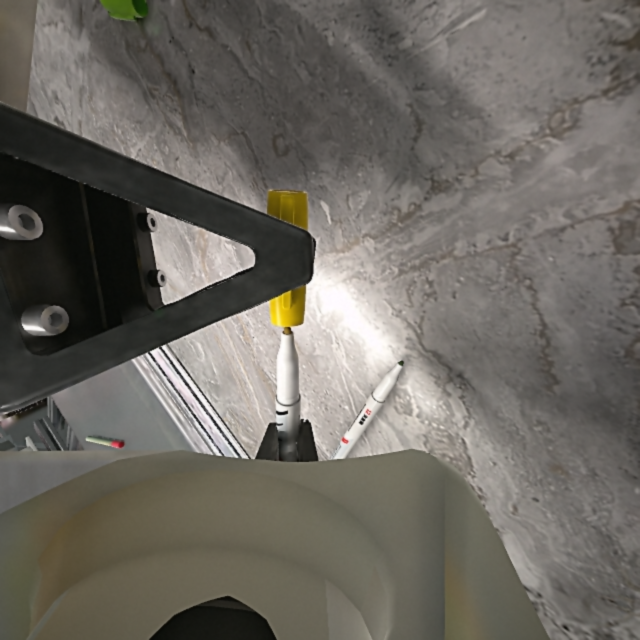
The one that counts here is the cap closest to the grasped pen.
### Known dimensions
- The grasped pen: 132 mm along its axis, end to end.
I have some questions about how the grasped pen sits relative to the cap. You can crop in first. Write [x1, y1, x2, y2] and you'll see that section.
[230, 300, 350, 420]
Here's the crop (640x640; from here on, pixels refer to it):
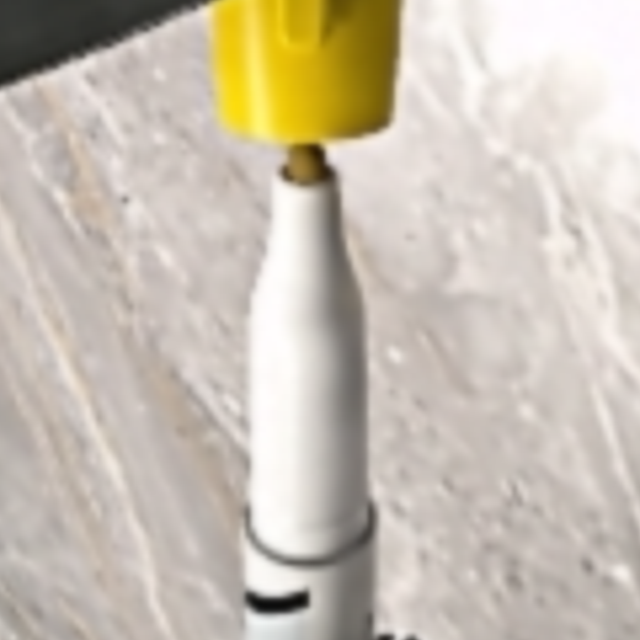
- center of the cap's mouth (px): (307, 118)
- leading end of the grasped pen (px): (306, 135)
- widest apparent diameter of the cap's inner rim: 152 px
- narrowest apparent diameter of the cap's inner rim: 41 px
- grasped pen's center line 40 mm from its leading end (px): (310, 591)
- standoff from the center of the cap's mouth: 1 mm
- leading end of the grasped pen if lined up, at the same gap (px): (307, 135)
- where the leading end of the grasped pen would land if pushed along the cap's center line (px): (306, 118)
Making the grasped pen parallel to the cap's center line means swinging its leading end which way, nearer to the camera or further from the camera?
further
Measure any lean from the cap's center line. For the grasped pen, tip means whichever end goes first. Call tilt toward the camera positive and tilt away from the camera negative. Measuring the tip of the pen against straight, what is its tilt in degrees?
+12°
